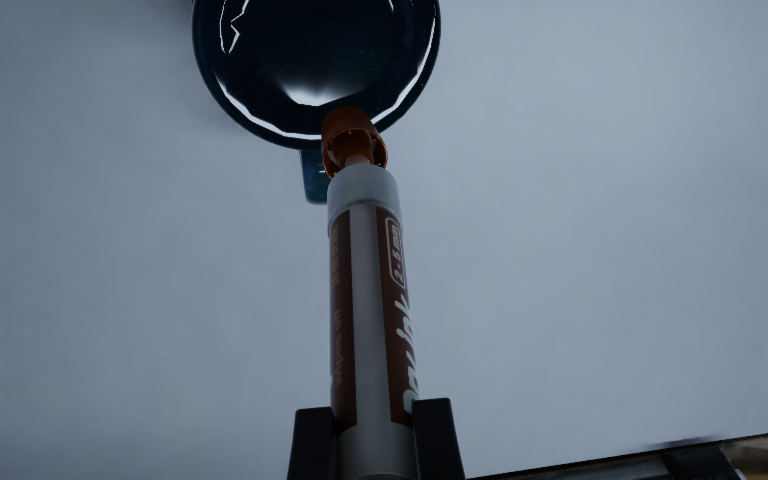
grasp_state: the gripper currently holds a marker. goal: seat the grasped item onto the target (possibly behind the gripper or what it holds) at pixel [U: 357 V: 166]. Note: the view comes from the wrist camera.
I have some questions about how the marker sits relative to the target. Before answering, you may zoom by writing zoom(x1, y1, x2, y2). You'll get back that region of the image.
zoom(300, 130, 450, 280)
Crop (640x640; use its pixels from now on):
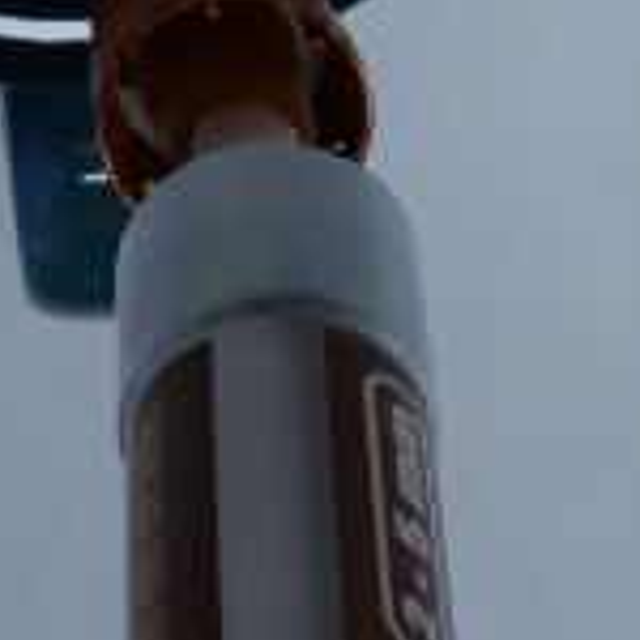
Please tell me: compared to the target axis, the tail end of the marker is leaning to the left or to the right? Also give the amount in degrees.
left, 7°
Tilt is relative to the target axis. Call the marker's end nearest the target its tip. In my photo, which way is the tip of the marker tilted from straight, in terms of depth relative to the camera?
Toward the camera
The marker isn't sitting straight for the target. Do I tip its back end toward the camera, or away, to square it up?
Toward
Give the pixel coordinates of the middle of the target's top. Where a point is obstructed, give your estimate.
(244, 155)
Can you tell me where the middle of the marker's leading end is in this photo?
(269, 267)
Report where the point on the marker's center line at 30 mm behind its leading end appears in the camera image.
(287, 598)
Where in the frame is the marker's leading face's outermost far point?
(305, 385)
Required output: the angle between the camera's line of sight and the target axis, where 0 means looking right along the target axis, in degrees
23°
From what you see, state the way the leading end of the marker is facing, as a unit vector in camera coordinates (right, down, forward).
[-0.05, -0.62, 0.78]
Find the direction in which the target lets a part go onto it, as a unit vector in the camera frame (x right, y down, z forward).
[-0.13, -0.45, 0.88]
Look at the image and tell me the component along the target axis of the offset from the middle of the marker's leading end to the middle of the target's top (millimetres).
17.1 mm
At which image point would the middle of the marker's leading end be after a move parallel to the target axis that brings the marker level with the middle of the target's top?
(239, 156)
